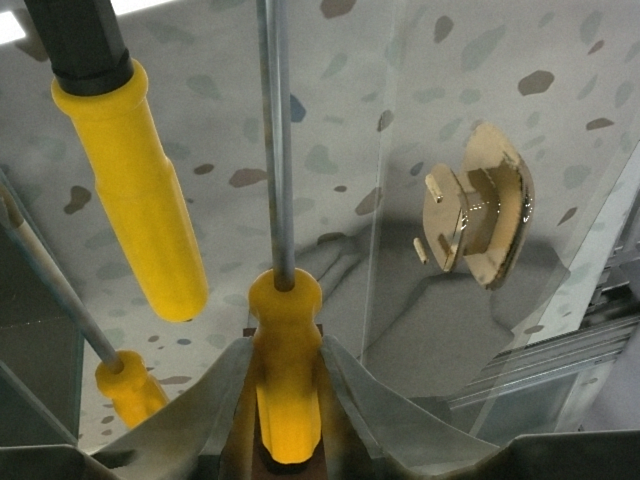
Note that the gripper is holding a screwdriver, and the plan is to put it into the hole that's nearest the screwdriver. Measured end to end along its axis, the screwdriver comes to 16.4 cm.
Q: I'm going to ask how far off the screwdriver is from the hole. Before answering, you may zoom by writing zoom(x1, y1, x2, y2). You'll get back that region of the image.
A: zoom(140, 250, 370, 480)
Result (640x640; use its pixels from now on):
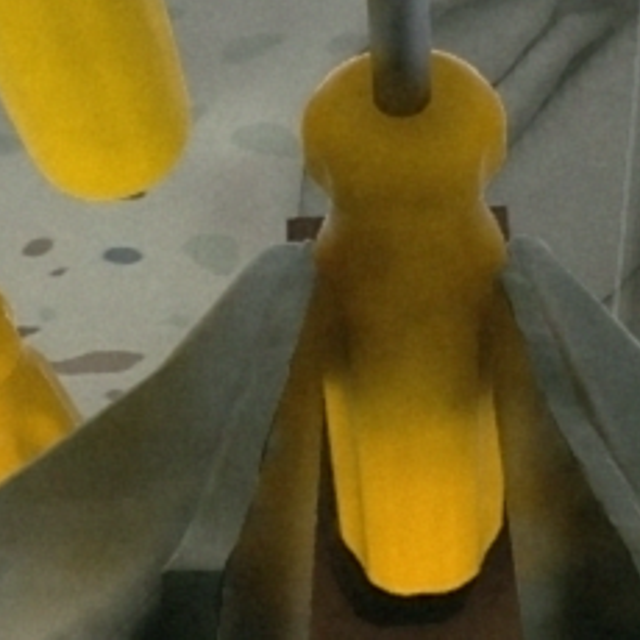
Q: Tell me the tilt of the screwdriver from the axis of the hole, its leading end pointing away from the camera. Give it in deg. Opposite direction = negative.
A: -9
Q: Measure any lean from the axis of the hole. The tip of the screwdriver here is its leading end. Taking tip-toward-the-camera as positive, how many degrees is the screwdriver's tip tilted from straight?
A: 9 degrees
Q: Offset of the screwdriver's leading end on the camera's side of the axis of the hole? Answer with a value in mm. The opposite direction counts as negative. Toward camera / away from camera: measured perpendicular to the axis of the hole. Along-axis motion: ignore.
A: -0.1
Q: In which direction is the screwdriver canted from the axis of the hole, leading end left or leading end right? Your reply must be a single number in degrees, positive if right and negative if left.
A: -1
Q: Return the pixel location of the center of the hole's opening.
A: [407, 544]
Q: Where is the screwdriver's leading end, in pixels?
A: [422, 528]
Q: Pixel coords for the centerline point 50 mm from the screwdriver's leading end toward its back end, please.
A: [408, 238]
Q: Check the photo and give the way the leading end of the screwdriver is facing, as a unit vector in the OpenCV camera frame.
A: [-0.01, 0.77, 0.64]
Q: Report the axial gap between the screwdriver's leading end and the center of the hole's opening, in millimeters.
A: 4.1 mm
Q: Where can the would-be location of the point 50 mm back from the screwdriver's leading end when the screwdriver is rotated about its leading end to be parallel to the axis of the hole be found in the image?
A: [408, 312]
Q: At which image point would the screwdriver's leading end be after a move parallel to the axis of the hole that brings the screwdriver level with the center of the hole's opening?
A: [422, 542]
